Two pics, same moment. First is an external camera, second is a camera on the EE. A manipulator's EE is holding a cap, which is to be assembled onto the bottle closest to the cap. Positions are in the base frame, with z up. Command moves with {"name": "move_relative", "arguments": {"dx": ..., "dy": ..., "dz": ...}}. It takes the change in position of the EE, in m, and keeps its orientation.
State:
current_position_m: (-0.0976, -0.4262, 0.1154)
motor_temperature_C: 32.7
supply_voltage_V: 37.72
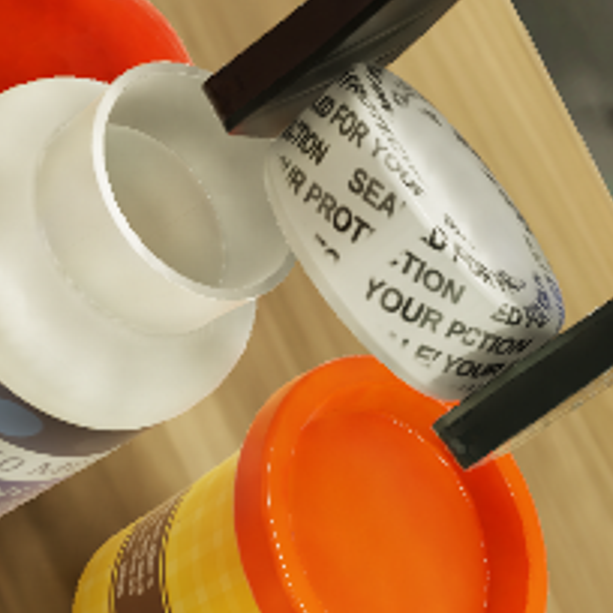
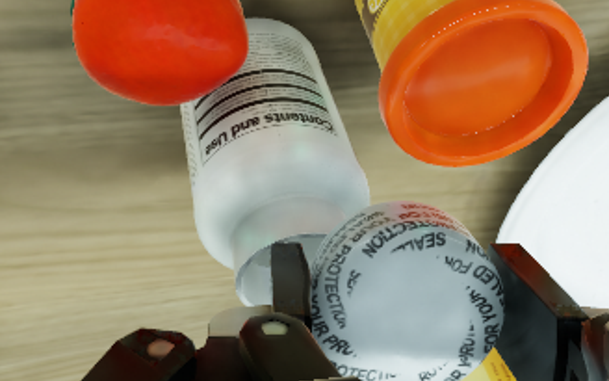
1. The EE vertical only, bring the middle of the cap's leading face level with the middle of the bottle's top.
{"name": "move_relative", "arguments": {"dx": 0.0000, "dy": 0.0000, "dz": -0.0088}}
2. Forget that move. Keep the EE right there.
{"name": "move_relative", "arguments": {"dx": 0.0000, "dy": 0.0000, "dz": 0.0000}}
